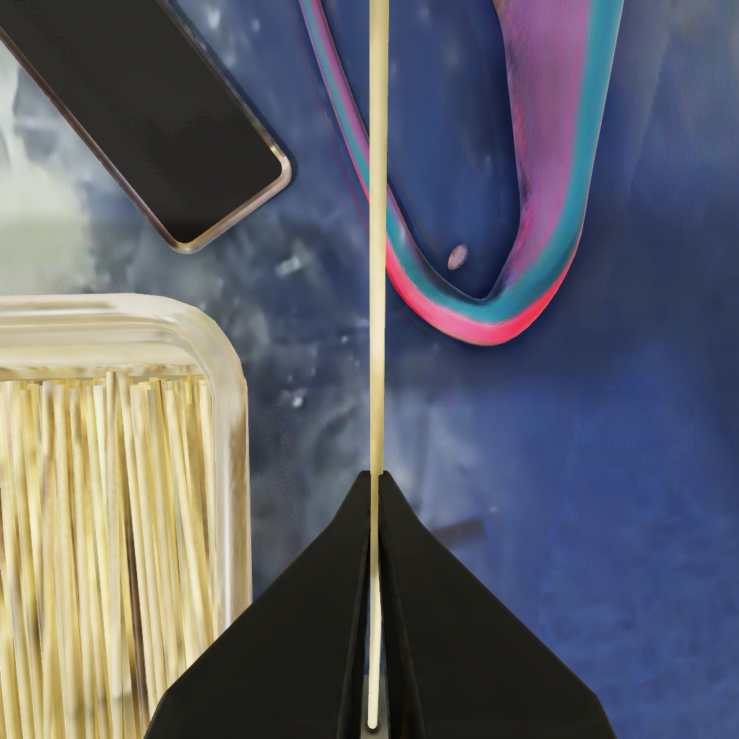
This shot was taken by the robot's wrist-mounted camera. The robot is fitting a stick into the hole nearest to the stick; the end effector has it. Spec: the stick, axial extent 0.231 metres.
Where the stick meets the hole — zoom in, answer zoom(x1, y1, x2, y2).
zoom(320, 639, 420, 739)
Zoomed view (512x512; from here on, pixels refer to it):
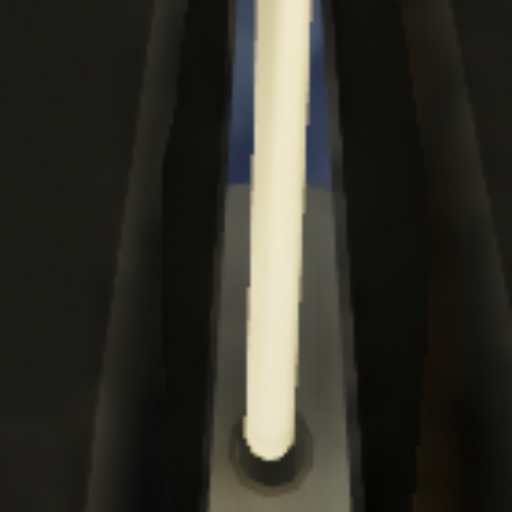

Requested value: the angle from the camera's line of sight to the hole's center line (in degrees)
30 degrees

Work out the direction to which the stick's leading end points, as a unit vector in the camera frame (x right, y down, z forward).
[0.00, 0.94, 0.34]

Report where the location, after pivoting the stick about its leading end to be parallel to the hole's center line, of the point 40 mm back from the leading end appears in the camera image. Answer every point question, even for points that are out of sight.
(271, 38)

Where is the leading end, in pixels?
(269, 429)

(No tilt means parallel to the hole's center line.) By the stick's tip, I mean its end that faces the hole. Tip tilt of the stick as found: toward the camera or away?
As found, the tip is tilted 4° away from the camera.

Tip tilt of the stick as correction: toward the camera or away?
As correction, the tip should be tilted 4° toward the camera.

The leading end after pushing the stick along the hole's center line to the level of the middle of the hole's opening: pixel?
(269, 453)

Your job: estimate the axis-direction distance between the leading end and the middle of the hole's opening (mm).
2.6 mm

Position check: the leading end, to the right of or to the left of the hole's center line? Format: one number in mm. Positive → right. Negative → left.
-0.1

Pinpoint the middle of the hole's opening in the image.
(271, 448)

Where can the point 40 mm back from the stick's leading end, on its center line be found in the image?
(273, 80)
